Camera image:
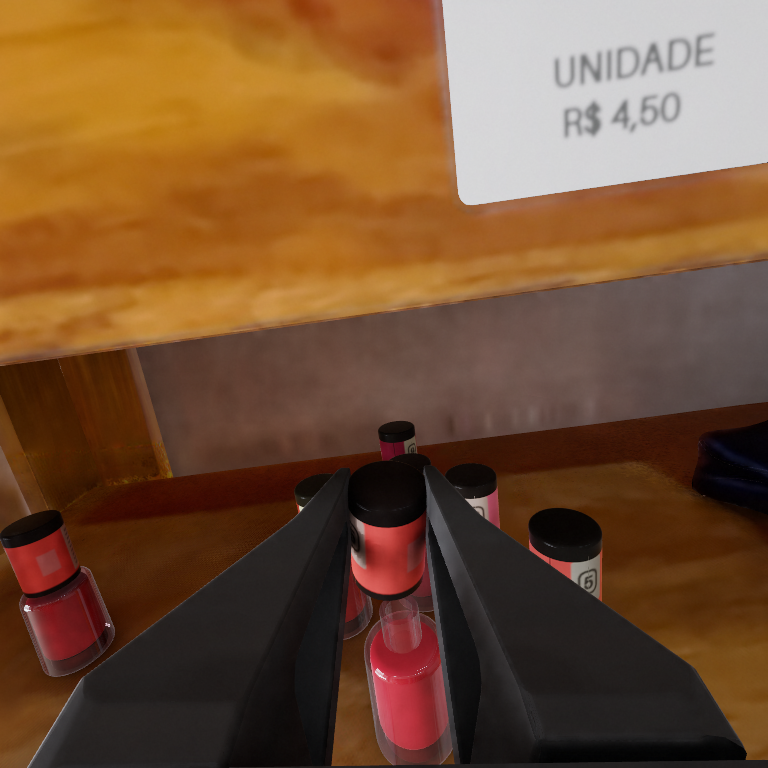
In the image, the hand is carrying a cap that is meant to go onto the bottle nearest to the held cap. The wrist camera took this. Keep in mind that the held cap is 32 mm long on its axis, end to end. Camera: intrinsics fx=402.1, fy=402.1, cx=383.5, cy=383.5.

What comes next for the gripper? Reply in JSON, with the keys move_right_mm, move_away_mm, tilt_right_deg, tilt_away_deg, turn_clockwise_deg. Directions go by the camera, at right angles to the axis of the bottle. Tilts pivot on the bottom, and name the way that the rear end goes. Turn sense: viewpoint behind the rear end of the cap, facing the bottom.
{"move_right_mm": 1.3, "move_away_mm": 7.4, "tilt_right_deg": -6, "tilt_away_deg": 10, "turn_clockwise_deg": 0}
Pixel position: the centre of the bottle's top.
[398, 608]
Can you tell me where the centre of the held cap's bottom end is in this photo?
[388, 568]
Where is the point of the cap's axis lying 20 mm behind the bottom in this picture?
[387, 516]
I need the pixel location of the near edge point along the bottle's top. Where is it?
[401, 624]
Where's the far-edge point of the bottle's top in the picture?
[396, 593]
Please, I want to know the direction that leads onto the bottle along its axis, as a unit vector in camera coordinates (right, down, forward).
[0.13, 0.96, 0.25]
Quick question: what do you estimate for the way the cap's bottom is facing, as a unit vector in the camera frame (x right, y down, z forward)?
[0.01, 0.91, 0.41]
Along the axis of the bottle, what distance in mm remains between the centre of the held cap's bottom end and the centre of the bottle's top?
21.9 mm
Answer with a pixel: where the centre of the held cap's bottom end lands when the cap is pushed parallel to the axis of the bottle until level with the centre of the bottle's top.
[397, 627]
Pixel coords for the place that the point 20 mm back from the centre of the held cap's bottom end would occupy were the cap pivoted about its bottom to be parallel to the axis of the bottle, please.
[379, 509]
